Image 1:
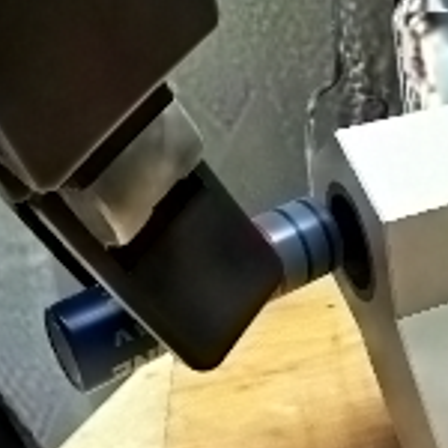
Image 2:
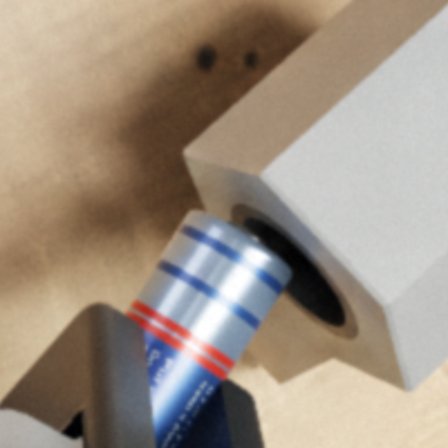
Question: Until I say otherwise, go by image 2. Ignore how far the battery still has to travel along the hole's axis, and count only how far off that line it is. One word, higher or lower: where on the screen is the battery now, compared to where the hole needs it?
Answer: higher
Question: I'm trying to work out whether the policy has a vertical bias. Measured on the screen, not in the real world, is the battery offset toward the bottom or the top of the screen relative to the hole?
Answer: Top
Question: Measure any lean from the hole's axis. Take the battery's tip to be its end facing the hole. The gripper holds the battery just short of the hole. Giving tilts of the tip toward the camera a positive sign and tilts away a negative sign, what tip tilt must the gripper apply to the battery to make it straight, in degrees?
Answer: -8°
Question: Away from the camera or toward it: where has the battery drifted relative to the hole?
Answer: Toward it
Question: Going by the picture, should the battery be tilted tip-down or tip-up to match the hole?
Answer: tip-down
